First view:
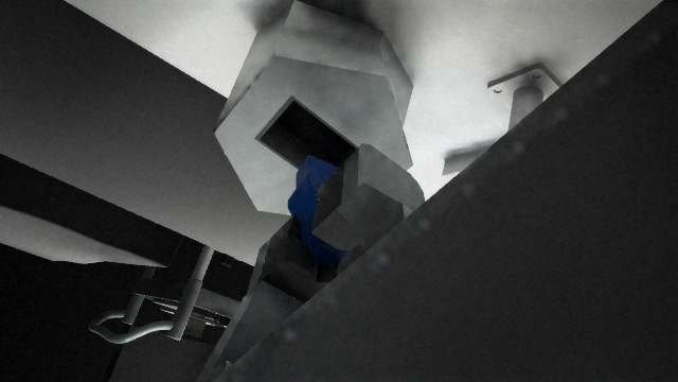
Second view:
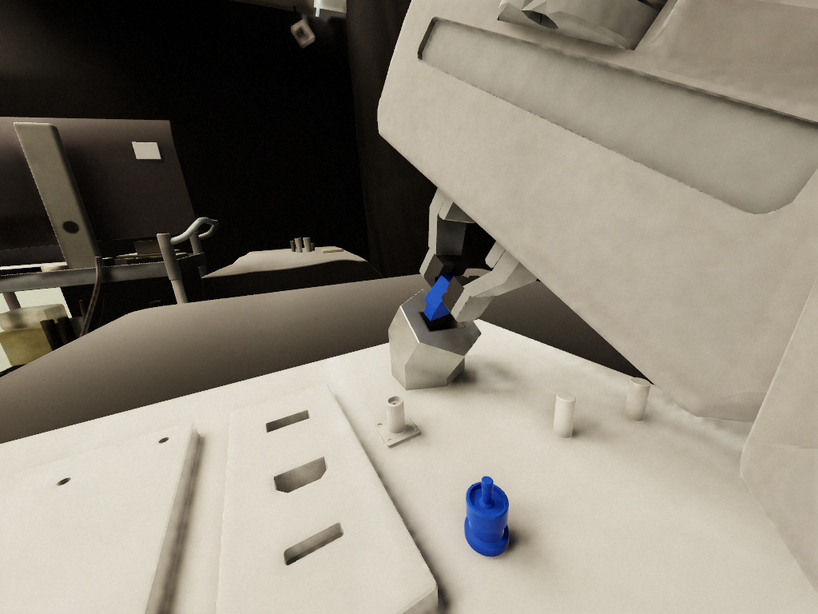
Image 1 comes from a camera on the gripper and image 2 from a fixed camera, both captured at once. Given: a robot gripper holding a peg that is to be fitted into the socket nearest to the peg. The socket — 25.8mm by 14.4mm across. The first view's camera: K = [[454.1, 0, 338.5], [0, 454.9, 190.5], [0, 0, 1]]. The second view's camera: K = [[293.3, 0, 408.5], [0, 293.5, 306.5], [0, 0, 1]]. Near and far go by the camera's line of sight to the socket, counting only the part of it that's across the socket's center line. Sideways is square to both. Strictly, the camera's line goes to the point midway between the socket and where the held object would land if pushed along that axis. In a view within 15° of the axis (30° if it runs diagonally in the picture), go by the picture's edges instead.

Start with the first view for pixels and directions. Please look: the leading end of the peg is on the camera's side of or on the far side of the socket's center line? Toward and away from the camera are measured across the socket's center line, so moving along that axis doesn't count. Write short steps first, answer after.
The first view: leading end at (334, 177), socket at (315, 149)
The second view: leading end at (439, 312), socket at (442, 319)
Let g be the gap along the axis, d the offset away from the first view's camera, and s the offset to the right in the first view
s ≈ 5.0 mm
In the first view it looks 6.8 mm out along the axis: 0.49 g + 0.87 d - 0.04 s = 6.8
In the second view it looks 2.7 mm out along the axis: 0.77 g - 0.02 d - 0.63 s = 2.7
Solving: g = 7.7 mm, d = 3.7 mm
Final answer: Far side
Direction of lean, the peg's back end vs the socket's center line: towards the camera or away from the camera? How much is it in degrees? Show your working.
If it were straight, the peg would be seen about 33° from end-on
It's seen about 40° from end-on
Its back end leans 40 - 33 = 7° away from the camera, so its leading end points towards the camera
Final answer: Away, 7 deg
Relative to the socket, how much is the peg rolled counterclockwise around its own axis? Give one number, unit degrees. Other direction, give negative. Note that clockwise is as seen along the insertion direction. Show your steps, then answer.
Across its leading end, its midline runs from (302, 164) to (364, 190)
Matched to the socket, that would run from (305, 159) to (360, 194)
So it's rolled about 10° counterclockwise
Final answer: +10
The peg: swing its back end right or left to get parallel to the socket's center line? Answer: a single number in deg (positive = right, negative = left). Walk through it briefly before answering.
Leading end at (334, 177)
20 mm back along its center line: (339, 235)
If it were straight, that would be at (334, 228)
The difference has a component of 5.4 px right
At about 4.57 px/mm, that's 5.4 / 4.57 = 1.2 mm
Its back end leans asin(1.2 / 20) = 3° that way, so its leading end points left
Final answer: -3
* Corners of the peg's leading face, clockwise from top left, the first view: (308, 154), (371, 182), (357, 199), (295, 173)
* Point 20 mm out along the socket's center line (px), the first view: (313, 193)
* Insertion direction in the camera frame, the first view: [-0.01, -0.57, 0.82]
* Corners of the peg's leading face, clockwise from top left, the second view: (423, 312), (447, 304), (454, 311), (430, 321)
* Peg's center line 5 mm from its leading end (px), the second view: (442, 306)
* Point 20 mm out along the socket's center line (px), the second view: (457, 296)
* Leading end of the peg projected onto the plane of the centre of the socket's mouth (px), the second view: (433, 321)
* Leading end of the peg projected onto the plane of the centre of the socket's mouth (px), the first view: (334, 162)
